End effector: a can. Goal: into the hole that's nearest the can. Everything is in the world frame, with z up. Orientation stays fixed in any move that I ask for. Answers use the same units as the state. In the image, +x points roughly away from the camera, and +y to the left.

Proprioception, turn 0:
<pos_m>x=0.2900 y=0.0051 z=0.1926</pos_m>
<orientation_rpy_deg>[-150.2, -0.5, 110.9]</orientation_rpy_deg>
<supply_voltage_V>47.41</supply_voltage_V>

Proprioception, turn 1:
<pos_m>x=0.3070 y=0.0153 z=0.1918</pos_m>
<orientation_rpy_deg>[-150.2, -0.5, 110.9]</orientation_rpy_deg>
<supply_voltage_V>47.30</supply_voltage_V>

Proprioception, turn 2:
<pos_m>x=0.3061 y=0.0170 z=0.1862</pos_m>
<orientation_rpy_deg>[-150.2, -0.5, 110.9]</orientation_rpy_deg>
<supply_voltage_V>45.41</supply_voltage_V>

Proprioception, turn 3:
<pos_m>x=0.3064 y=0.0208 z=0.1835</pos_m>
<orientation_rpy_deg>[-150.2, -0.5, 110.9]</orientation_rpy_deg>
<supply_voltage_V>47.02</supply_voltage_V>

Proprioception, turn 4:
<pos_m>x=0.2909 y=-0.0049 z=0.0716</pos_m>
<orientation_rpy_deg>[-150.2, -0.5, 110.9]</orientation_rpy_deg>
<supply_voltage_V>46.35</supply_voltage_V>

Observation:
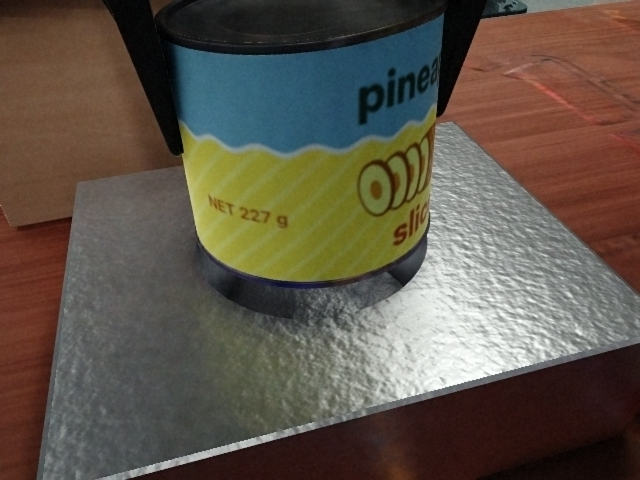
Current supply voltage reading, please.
46.35 V

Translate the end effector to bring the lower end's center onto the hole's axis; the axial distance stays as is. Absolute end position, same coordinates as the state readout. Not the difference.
x=0.2907 y=-0.0044 z=0.0716

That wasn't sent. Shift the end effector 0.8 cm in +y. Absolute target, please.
x=0.2909 y=0.0031 z=0.0716

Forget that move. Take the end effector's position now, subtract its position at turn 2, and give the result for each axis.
x=-0.0152 y=-0.0219 z=-0.1146

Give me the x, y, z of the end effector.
x=0.2909 y=-0.0049 z=0.0716
